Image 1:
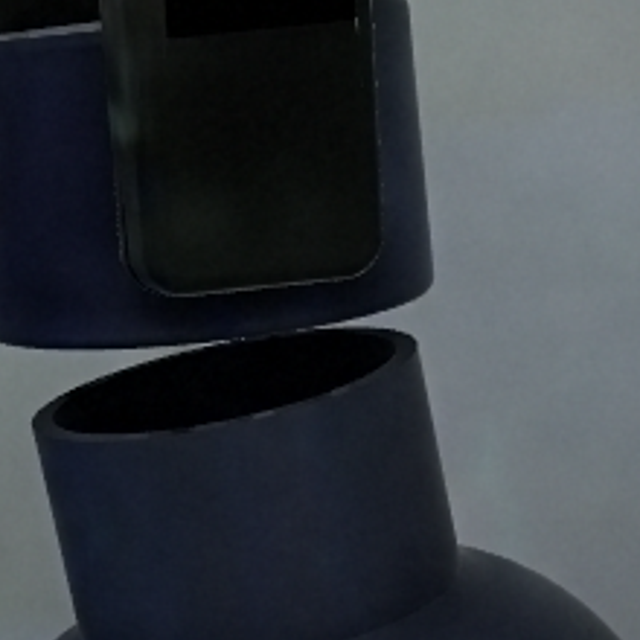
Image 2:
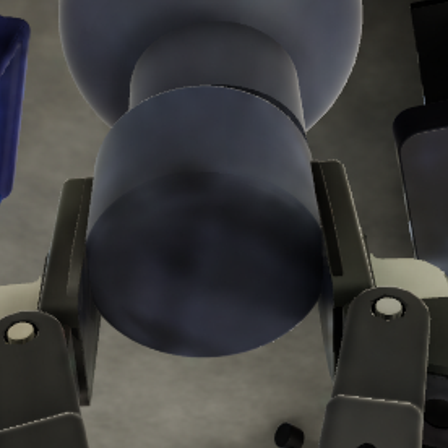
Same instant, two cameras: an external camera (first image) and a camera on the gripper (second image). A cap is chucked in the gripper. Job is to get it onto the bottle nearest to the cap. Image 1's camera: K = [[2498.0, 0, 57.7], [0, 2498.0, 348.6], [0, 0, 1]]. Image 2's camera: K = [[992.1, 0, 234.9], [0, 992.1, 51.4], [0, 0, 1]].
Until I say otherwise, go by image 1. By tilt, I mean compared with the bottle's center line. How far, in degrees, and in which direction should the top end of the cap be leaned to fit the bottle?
6° to the left
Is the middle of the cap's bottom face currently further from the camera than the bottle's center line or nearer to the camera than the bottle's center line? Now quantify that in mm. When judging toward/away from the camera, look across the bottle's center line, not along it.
Further, 2.9 mm
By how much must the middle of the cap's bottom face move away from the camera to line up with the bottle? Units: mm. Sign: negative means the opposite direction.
-2.9
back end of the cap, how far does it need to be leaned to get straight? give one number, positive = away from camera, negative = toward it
-2°
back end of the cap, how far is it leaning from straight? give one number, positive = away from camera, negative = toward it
+2°
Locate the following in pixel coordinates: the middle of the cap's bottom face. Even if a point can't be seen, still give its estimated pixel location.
[207, 310]
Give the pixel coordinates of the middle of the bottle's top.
[222, 381]
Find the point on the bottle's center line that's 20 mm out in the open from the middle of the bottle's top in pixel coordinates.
[178, 170]
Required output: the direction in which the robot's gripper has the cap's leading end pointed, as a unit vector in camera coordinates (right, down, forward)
[0.12, 0.98, 0.15]
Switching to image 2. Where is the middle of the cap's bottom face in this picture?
[204, 175]
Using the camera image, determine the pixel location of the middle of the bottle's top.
[217, 156]
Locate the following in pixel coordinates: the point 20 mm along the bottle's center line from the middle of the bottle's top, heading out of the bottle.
[221, 230]
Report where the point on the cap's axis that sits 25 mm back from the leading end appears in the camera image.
[206, 264]
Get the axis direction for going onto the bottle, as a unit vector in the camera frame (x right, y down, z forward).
[-0.04, -0.60, 0.80]
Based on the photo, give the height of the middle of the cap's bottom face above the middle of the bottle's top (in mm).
6.2 mm
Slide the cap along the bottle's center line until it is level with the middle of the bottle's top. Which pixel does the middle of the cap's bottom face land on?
[203, 153]
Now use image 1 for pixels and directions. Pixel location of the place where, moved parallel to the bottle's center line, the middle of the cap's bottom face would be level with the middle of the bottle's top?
[220, 374]
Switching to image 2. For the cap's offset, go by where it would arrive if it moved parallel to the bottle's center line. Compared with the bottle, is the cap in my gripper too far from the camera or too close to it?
It's too close to the camera.
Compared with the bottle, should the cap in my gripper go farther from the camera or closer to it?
It should go farther from the camera.
